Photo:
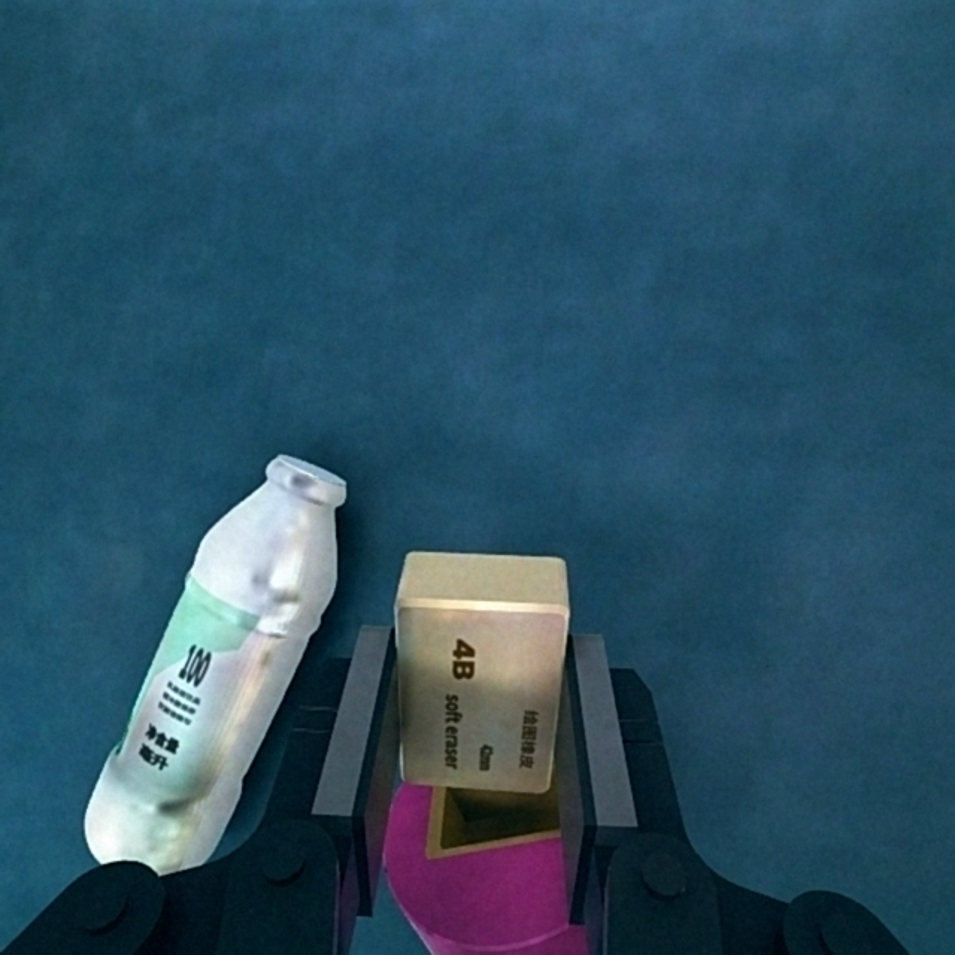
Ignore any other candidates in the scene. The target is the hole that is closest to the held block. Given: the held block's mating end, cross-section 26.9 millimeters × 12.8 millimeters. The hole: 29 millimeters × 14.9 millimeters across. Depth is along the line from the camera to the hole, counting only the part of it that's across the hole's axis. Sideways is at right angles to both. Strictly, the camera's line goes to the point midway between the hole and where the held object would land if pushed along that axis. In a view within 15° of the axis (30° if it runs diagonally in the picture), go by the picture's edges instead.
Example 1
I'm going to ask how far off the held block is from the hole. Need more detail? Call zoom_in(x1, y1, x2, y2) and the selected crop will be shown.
zoom_in(190, 425, 720, 955)
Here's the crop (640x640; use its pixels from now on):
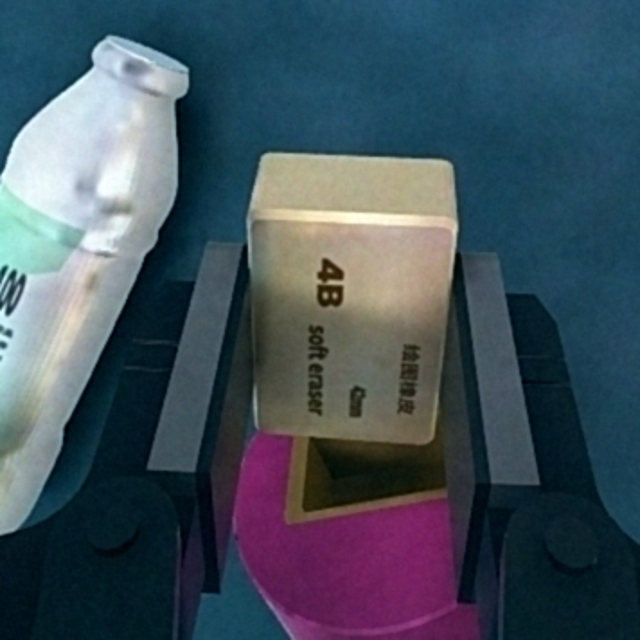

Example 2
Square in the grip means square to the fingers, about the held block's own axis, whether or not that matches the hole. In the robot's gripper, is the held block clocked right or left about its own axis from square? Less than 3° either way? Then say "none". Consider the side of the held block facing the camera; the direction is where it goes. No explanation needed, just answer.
none

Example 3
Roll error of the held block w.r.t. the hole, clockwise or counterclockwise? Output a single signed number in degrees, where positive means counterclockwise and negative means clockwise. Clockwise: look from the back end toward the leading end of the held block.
-0.5

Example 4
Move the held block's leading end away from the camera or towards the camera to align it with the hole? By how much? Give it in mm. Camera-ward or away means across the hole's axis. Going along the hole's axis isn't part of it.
away, 4 mm

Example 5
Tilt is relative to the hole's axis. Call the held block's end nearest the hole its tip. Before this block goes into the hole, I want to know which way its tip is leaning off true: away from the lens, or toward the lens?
Away from the lens

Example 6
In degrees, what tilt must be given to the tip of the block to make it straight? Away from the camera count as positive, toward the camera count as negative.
-9.2°

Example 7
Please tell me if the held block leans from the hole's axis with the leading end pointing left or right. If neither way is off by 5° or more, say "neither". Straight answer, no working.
left

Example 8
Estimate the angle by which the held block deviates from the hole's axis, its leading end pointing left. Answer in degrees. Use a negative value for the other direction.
18.2

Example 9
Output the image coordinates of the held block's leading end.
[346, 408]

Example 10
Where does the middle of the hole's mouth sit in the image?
[384, 458]

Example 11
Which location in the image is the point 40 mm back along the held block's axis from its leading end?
[350, 206]

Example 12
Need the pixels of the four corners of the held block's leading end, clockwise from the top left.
[267, 370], [431, 379], [433, 449], [255, 439]

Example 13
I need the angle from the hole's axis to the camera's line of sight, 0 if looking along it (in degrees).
40.4°

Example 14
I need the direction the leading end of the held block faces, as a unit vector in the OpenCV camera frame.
[-0.01, 0.86, 0.51]

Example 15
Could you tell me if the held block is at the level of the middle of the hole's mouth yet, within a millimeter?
no

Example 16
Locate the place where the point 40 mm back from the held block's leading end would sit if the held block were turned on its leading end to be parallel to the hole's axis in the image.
[247, 215]

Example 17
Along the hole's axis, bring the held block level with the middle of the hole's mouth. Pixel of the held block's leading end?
[385, 482]

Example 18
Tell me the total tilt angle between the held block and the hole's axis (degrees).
20.3°
